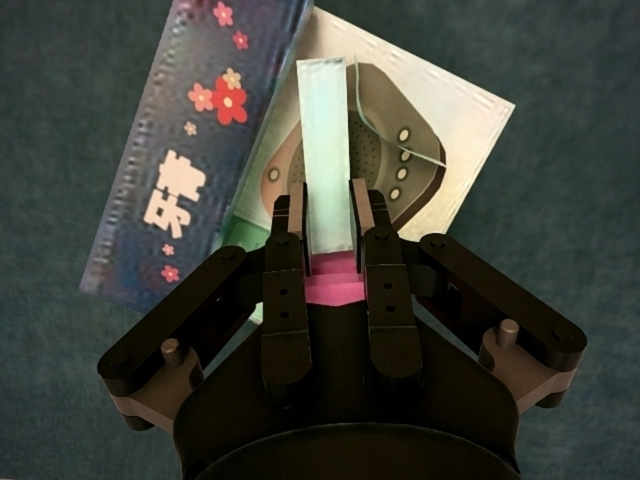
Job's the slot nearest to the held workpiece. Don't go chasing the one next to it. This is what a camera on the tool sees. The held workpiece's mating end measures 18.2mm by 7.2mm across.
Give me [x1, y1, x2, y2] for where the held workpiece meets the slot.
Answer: [220, 60, 450, 290]
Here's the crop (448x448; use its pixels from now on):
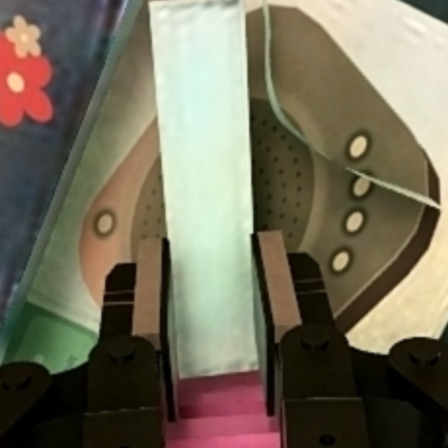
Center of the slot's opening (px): (223, 409)
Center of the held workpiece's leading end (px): (218, 370)
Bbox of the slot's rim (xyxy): [179, 400, 269, 419]
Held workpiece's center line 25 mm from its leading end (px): (210, 265)
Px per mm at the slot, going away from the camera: 1.5
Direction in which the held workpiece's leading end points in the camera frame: [0.07, 0.93, 0.37]
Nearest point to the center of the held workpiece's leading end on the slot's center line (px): (221, 379)
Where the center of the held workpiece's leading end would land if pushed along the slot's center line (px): (219, 399)
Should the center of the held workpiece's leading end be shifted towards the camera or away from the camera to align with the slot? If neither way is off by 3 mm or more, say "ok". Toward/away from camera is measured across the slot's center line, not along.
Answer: Towards
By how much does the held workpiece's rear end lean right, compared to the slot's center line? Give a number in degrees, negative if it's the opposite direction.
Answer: 0
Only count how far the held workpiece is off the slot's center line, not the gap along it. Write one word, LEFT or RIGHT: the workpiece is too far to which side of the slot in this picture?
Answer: LEFT
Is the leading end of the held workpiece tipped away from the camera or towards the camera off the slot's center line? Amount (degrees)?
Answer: 6 degrees away
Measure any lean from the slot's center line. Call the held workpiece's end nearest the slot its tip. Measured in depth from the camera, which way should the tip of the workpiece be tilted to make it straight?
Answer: Toward the camera
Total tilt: 6 degrees
